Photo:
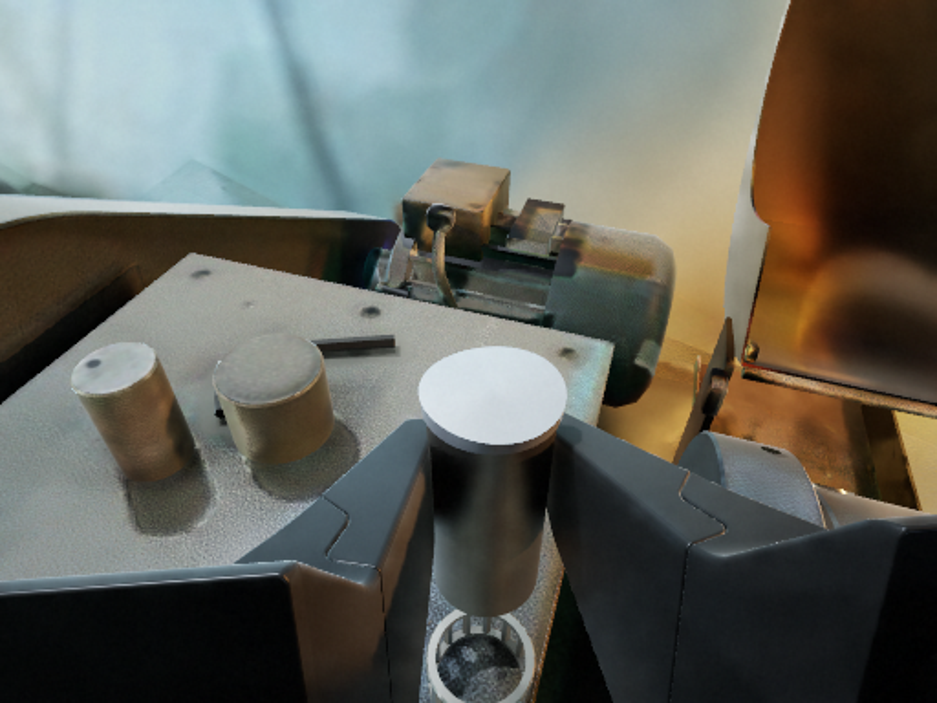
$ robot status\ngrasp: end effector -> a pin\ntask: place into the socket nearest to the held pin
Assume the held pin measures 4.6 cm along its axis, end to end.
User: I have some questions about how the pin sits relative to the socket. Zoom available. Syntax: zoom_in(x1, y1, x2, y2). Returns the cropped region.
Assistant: zoom_in(250, 213, 740, 703)
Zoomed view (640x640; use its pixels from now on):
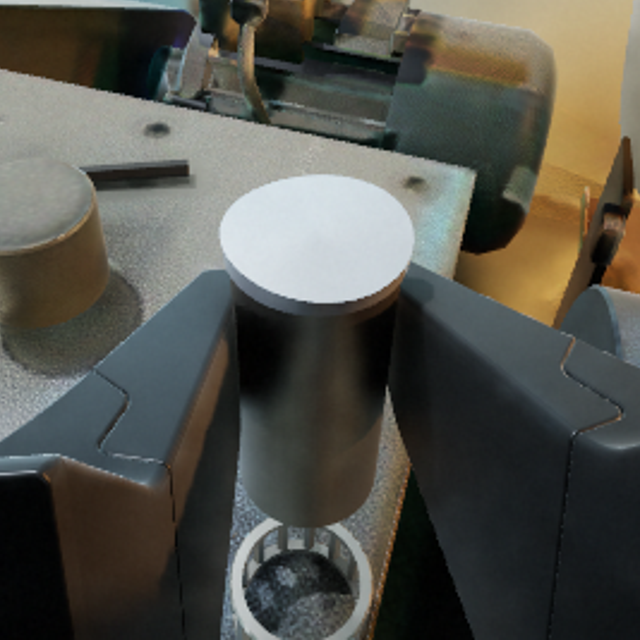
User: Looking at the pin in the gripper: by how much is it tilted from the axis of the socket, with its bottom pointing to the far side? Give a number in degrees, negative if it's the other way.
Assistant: -4
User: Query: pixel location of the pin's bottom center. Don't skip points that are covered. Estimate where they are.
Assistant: x=307, y=466
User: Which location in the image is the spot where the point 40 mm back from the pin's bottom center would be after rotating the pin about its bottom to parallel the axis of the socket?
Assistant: x=319, y=285
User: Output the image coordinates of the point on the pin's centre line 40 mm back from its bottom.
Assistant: x=315, y=267
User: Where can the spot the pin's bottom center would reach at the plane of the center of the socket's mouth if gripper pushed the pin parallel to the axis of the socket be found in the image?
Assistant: x=300, y=565
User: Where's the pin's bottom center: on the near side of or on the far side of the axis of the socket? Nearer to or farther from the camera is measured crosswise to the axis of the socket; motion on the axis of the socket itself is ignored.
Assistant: Far side
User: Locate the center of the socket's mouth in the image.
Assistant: x=301, y=578
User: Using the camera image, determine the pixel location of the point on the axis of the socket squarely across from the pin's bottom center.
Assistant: x=307, y=480
